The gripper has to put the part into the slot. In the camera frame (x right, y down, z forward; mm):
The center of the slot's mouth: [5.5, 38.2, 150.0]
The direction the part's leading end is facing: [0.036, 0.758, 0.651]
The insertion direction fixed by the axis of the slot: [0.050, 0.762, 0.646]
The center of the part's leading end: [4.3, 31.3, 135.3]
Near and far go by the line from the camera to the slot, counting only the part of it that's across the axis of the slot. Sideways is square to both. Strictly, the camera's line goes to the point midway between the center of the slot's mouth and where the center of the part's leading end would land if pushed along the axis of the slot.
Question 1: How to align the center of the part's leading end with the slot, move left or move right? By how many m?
0.001 m right

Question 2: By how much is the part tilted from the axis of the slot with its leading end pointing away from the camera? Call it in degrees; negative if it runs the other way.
0

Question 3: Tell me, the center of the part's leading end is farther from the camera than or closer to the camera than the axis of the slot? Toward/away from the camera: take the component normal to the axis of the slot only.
Closer

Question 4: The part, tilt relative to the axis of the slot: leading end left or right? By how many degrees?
1° left
